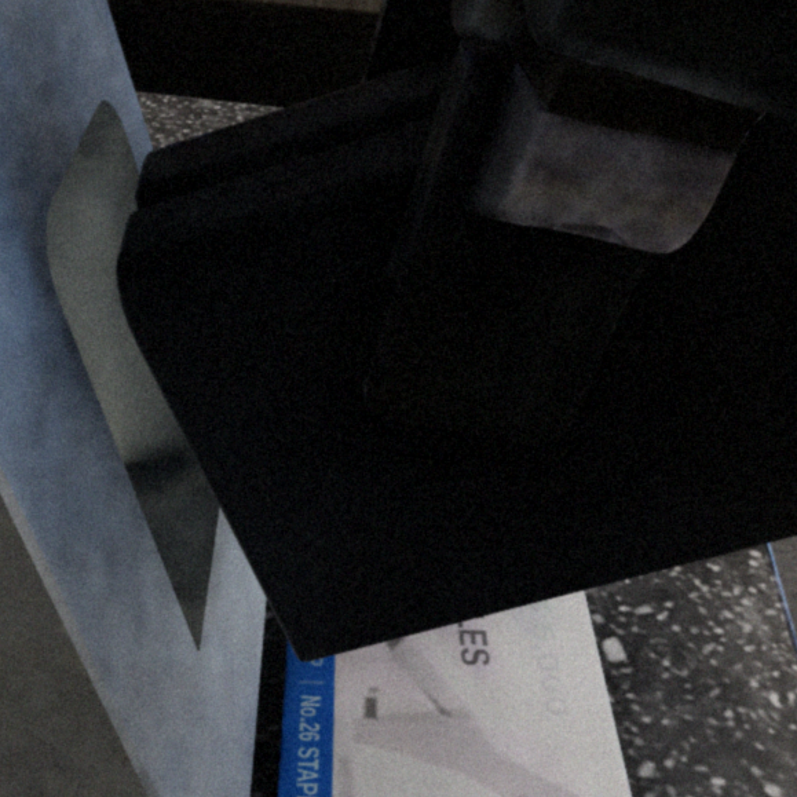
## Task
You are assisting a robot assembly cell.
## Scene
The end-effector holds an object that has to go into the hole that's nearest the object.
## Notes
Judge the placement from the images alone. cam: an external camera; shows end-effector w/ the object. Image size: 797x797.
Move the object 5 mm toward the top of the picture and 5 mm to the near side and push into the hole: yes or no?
No. Tilt the object's tail end 7° toward the bottom of the picture, pivoting on its leading end. Then make that move, and slide it straight in.
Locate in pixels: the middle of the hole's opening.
(154, 367)
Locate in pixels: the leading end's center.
(218, 400)
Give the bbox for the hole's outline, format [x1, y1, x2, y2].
[32, 82, 228, 653]
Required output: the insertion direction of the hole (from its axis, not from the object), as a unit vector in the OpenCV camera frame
[-0.98, 0.16, 0.08]
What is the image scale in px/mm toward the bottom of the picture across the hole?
8.0
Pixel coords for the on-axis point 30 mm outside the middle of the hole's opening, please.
(391, 329)
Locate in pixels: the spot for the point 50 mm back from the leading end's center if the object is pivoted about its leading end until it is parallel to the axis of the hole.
(608, 339)
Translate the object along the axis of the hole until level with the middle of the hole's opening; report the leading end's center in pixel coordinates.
(171, 407)
